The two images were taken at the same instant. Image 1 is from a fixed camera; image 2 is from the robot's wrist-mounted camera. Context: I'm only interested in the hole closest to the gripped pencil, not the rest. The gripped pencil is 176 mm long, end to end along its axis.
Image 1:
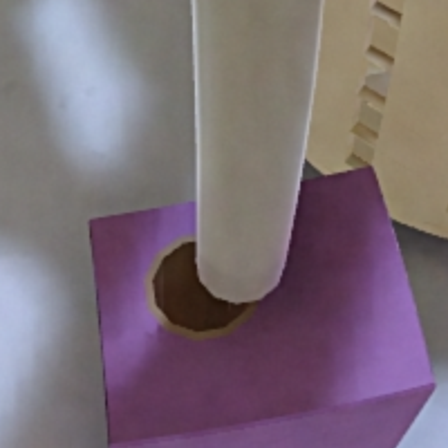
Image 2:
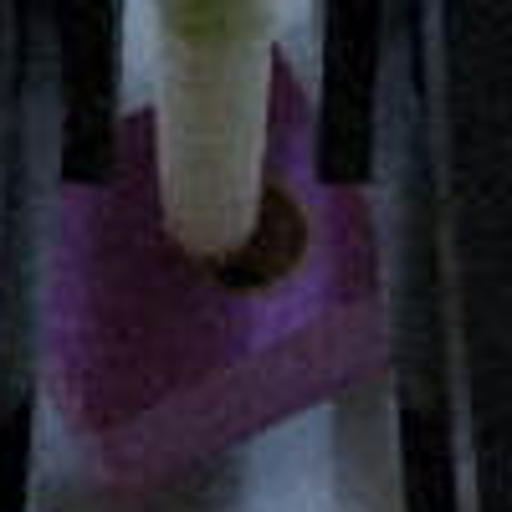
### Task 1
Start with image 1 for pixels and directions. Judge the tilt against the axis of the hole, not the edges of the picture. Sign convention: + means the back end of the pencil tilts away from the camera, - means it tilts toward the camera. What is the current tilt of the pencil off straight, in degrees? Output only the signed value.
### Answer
+1.6
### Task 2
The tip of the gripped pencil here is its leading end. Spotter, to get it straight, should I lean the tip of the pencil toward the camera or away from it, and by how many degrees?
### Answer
Away from the camera, 1.6°
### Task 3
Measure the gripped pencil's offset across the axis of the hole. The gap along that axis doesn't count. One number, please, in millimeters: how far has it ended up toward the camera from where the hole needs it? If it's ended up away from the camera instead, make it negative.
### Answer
+1.1 mm
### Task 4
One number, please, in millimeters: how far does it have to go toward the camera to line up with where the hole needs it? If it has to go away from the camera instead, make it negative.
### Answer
-1.1 mm
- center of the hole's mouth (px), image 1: (203, 284)
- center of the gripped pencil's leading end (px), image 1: (239, 272)
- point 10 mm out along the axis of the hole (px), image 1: (205, 226)
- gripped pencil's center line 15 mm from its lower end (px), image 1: (249, 166)
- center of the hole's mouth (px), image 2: (250, 234)
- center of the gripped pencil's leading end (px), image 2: (210, 216)
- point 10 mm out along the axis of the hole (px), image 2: (251, 203)
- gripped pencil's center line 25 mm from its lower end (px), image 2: (211, 140)
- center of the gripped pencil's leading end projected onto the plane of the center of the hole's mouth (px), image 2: (209, 230)
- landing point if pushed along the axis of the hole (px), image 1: (236, 296)
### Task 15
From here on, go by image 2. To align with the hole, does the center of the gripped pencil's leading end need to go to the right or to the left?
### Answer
right
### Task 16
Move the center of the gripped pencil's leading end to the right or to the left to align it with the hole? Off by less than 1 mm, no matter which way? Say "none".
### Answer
right
